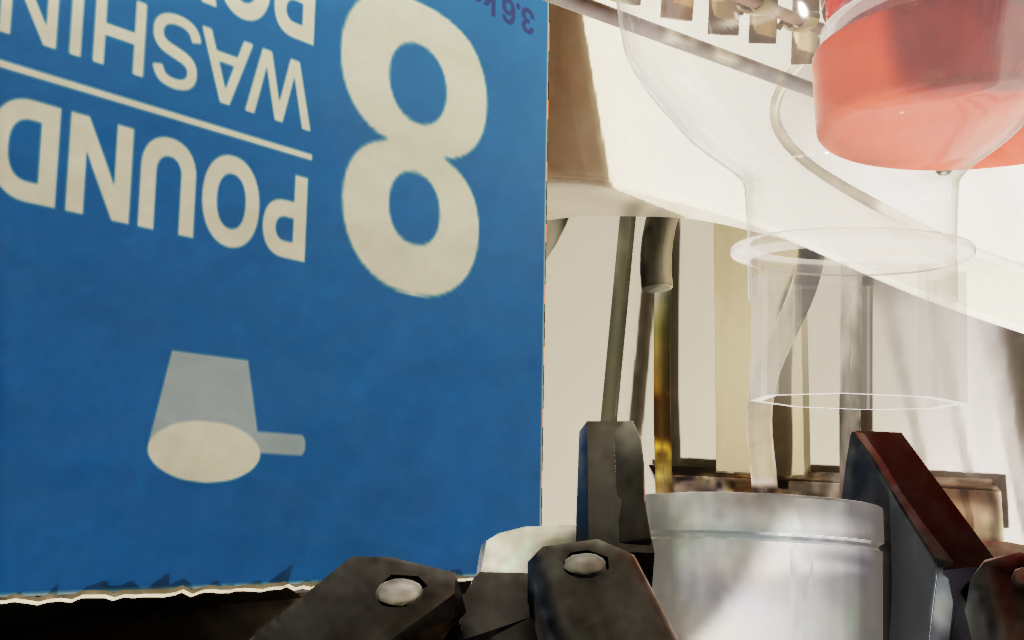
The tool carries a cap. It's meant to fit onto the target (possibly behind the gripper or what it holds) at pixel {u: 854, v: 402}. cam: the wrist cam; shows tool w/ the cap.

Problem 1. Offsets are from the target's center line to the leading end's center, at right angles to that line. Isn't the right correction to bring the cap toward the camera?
No
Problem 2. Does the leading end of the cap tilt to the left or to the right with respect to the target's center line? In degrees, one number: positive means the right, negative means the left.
-1
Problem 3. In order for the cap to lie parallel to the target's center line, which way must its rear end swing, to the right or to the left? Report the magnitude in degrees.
Left, 1°
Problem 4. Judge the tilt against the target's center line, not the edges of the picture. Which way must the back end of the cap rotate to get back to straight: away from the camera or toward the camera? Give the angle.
Away from the camera, 5°
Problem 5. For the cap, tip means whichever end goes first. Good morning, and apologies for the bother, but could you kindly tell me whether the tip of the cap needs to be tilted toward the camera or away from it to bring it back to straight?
Toward
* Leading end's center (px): (754, 503)
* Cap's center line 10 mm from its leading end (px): (753, 585)
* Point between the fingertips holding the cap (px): (734, 484)
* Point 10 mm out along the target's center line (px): (854, 481)
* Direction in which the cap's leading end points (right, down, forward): [0.05, -0.97, 0.22]
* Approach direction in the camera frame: [0.04, -0.99, 0.14]
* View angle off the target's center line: 85°
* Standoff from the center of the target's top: 13.2 mm
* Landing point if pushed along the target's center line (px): (755, 398)
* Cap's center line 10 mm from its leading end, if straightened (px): (753, 585)
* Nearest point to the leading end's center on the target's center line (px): (854, 507)
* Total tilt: 5°
